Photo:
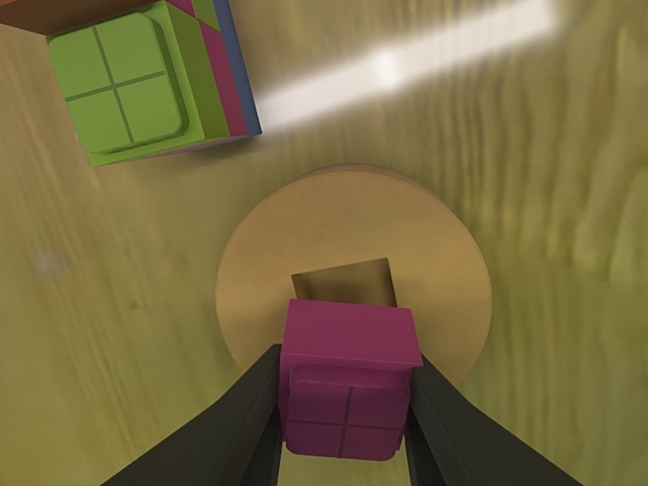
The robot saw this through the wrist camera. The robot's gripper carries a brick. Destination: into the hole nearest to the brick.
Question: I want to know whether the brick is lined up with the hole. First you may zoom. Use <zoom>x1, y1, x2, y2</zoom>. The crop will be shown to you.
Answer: <zoom>200, 226, 460, 486</zoom>
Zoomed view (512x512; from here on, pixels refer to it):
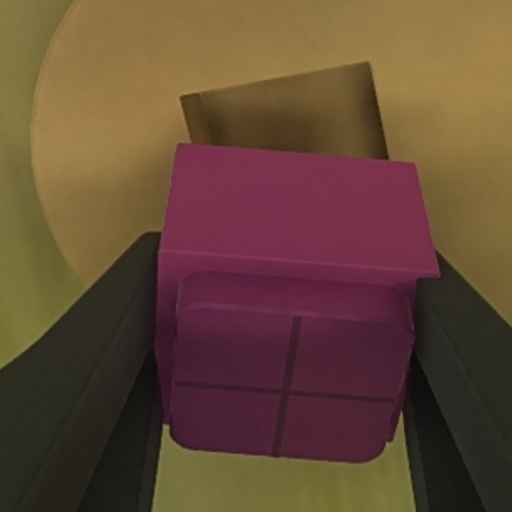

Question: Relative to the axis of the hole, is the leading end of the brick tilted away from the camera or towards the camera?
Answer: Towards

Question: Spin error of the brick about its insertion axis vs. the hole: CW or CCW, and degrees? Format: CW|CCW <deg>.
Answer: CW 19

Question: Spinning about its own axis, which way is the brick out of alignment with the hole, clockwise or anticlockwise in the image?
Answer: It's out clockwise.

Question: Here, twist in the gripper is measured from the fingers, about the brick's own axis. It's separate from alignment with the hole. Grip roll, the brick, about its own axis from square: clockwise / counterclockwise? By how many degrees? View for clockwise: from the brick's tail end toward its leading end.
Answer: 6° clockwise

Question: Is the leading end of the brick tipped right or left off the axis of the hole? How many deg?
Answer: 5° left

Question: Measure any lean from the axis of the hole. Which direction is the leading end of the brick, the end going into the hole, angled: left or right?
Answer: left
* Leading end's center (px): (284, 240)
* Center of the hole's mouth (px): (293, 167)
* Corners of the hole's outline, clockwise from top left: (178, 95), (369, 60), (405, 237), (223, 264)
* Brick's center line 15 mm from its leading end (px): (285, 326)
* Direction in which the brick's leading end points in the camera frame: [0.03, -0.51, 0.86]
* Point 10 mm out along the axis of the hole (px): (289, 194)
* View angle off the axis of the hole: 25°
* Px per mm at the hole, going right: 5.9
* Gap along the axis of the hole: 25.1 mm
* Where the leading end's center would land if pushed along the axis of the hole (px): (293, 164)
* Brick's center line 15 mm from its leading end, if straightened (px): (276, 302)
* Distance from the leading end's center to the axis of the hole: 0.4 mm
